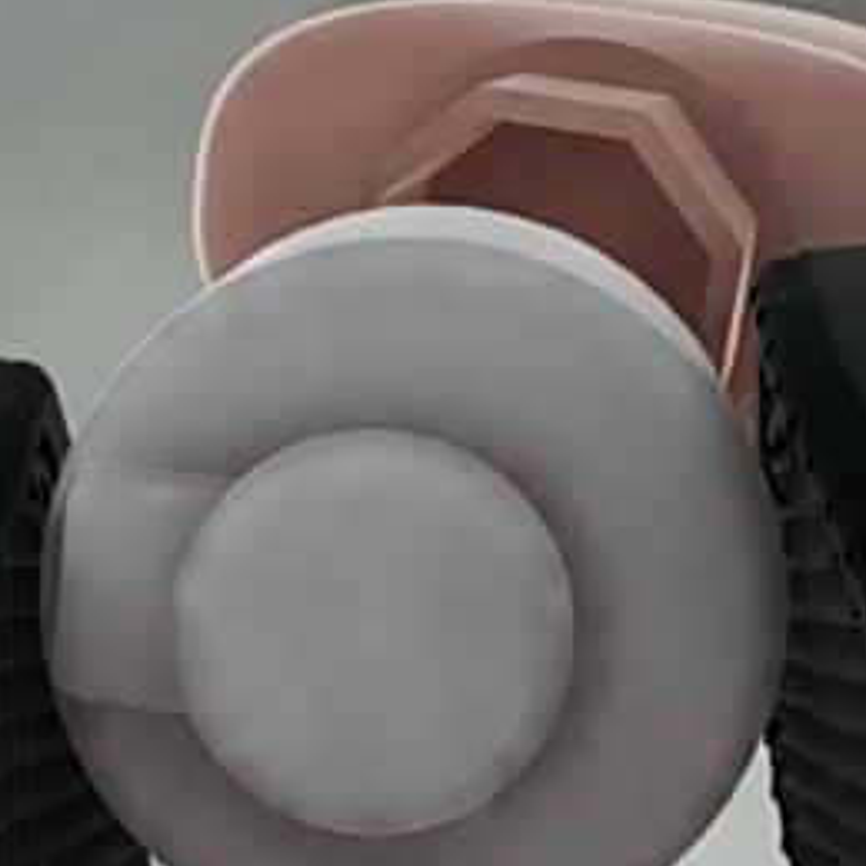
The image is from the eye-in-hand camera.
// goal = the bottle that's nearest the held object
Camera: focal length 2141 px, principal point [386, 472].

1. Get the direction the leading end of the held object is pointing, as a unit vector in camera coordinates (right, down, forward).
[0.08, -0.20, 0.98]
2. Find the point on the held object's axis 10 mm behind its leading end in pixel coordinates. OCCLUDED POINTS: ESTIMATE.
[415, 587]
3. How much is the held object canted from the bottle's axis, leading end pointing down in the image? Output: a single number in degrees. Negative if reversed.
1
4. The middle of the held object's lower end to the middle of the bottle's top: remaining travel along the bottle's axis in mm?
Unclear when looking along the axis: about 12 to 23 mm. A look from the side would help.
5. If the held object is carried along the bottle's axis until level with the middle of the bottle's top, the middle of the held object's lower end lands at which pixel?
[501, 433]
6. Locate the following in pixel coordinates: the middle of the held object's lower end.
[431, 522]
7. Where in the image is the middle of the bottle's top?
[531, 297]
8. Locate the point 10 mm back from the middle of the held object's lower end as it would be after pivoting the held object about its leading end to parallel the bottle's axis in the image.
[378, 591]
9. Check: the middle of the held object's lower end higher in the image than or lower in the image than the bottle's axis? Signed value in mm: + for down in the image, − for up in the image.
6.6
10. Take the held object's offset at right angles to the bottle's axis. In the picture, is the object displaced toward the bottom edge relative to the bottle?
Yes
